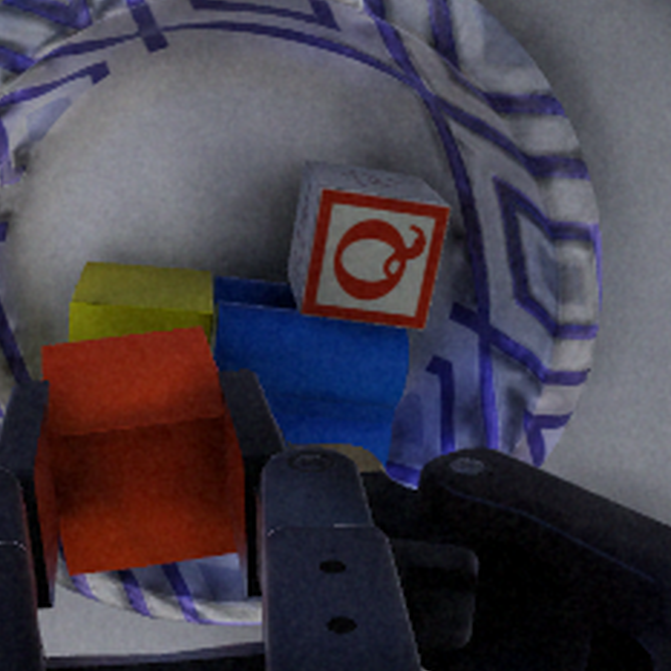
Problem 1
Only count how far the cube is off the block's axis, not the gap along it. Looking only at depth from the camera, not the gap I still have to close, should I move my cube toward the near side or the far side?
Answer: Toward the far side.
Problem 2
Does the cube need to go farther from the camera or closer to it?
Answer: Farther from the camera, by 2.7 mm.
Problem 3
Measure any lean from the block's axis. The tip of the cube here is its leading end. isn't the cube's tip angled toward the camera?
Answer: yes
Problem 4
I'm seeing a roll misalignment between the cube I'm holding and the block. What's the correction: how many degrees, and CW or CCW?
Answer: 8° CW
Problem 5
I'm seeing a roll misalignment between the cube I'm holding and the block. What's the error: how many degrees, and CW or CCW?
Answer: 8° CCW
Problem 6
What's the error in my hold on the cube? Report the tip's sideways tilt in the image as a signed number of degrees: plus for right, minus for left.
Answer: -10°
